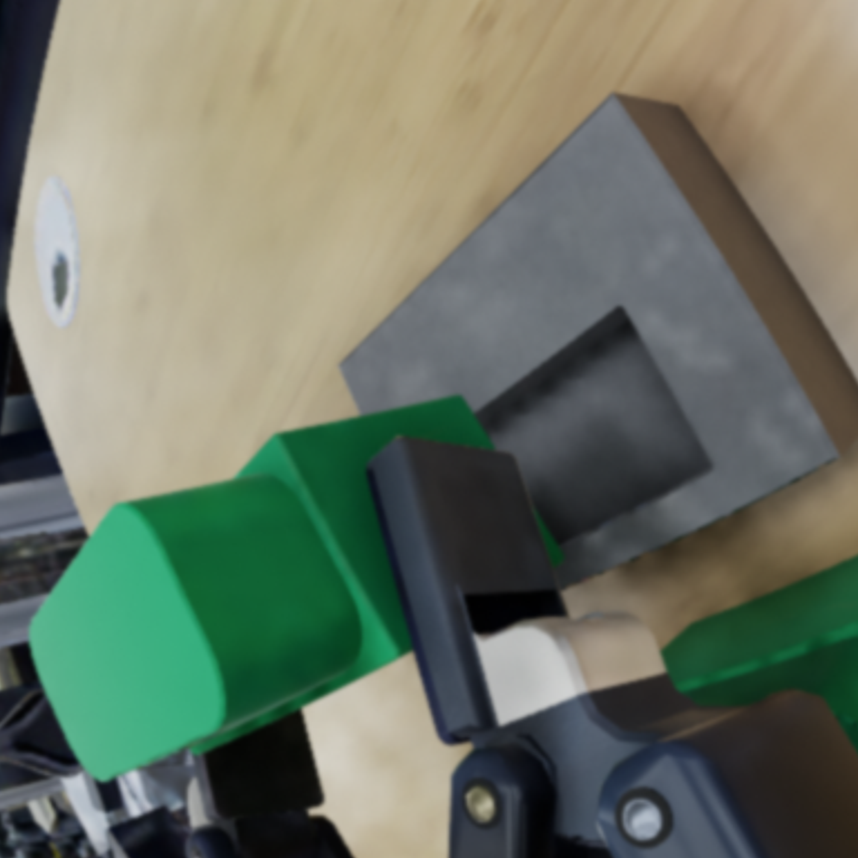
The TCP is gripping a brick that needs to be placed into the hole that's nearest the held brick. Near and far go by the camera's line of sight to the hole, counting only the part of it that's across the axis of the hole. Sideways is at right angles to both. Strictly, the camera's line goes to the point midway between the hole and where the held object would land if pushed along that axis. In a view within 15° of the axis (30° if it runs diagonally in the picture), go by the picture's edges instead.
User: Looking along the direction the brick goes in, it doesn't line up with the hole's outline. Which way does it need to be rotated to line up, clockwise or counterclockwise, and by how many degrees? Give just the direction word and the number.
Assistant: clockwise 6
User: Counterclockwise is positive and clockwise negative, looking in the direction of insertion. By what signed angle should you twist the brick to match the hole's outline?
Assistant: -6°
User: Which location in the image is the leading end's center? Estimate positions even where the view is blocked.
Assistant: [396, 559]
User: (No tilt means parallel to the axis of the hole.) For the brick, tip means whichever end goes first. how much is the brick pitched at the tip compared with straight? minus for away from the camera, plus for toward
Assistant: -8°
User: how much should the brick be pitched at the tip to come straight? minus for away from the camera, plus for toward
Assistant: +8°
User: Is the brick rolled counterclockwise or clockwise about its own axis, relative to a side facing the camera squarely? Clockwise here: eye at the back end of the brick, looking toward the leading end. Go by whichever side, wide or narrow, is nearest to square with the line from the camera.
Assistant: counterclockwise
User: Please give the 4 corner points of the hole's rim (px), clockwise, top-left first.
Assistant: [419, 452], [621, 303], [715, 469], [483, 583]
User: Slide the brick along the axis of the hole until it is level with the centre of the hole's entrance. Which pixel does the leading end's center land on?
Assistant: [513, 508]
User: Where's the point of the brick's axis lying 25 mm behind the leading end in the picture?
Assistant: [289, 602]
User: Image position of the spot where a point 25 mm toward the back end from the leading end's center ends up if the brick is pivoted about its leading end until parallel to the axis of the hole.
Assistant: [279, 605]
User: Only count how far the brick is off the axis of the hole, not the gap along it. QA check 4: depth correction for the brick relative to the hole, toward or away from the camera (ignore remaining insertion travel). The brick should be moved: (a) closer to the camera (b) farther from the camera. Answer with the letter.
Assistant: a
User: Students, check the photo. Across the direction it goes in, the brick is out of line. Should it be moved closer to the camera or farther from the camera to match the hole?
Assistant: Closer
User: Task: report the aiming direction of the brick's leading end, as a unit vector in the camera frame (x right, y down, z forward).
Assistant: [0.63, 0.01, 0.78]
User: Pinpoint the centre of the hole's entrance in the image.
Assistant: [545, 462]
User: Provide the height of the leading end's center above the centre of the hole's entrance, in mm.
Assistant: 32
